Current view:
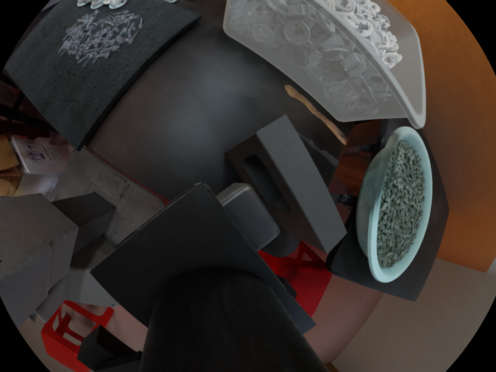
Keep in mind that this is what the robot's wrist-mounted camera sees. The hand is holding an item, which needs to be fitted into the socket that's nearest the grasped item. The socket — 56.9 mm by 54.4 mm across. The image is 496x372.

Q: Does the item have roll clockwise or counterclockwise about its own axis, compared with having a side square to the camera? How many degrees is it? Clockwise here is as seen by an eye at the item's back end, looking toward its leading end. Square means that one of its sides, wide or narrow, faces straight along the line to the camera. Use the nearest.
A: 19° clockwise
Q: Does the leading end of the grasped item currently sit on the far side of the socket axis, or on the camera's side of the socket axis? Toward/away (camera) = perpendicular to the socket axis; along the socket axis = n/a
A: far side
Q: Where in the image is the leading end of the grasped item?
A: x=257, y=205
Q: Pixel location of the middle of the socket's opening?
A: x=263, y=184
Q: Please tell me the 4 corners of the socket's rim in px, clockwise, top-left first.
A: x=238, y=159, x=256, y=153, x=294, y=214, x=268, y=204
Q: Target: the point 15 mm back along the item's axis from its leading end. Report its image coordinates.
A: x=244, y=215
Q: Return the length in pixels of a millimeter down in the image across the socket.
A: 1.1
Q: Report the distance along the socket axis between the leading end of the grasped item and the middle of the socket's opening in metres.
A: 0.0139 m
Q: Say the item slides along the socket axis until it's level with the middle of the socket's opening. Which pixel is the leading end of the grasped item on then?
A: x=269, y=196
